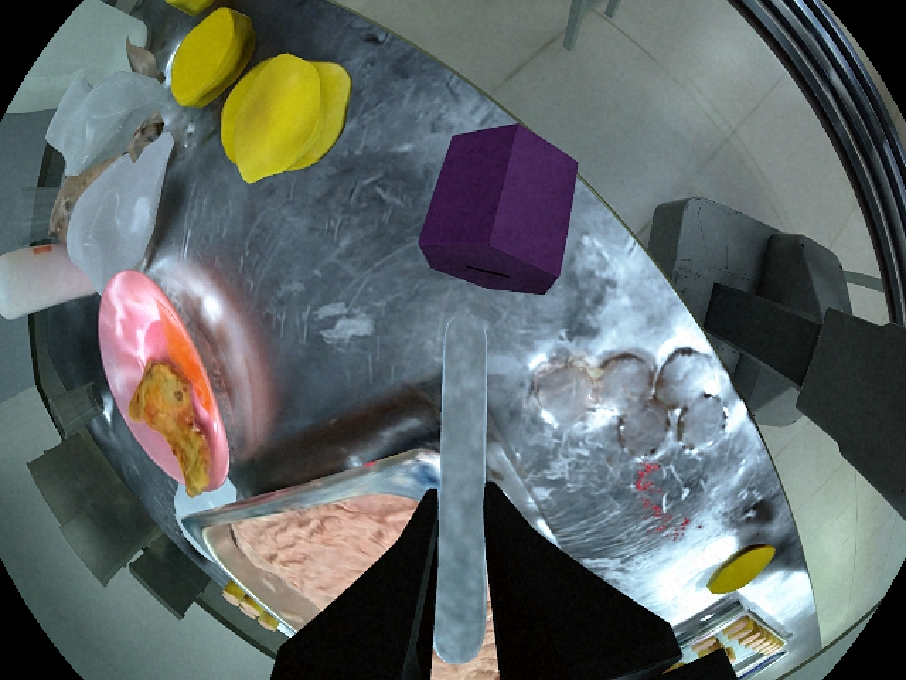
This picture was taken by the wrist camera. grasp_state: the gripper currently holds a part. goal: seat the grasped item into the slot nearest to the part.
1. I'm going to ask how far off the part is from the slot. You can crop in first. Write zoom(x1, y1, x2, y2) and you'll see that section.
zoom(290, 180, 570, 460)
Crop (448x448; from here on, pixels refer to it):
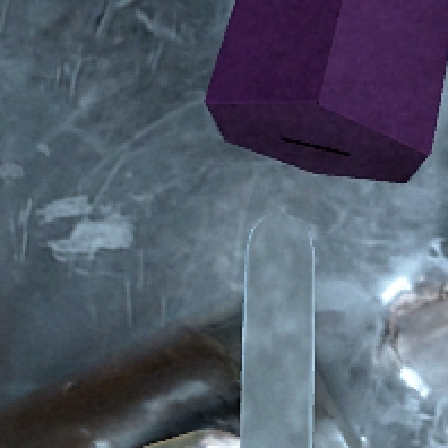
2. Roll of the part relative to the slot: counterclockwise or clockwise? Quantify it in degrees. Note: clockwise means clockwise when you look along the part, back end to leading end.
clockwise, 1°
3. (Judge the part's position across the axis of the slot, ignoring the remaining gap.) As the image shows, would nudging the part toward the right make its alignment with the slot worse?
No
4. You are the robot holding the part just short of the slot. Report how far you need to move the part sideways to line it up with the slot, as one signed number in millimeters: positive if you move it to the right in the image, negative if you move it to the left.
+4.1 mm
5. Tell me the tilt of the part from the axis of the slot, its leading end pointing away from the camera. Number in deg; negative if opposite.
15
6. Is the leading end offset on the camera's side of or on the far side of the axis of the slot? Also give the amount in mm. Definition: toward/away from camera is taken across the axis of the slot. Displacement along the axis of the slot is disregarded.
far side, 2.6 mm
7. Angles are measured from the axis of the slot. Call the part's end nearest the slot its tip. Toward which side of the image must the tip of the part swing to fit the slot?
Right
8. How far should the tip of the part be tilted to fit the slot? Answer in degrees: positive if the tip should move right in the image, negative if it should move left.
+13°
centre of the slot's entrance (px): (315, 146)
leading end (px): (280, 213)
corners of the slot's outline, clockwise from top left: (279, 136), (351, 153), (350, 156), (280, 140)
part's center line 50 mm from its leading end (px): (276, 431)
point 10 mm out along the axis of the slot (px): (305, 186)
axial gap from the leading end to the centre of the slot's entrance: 17.2 mm
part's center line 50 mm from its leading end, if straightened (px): (227, 418)
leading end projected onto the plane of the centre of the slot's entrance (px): (297, 145)
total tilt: 19°
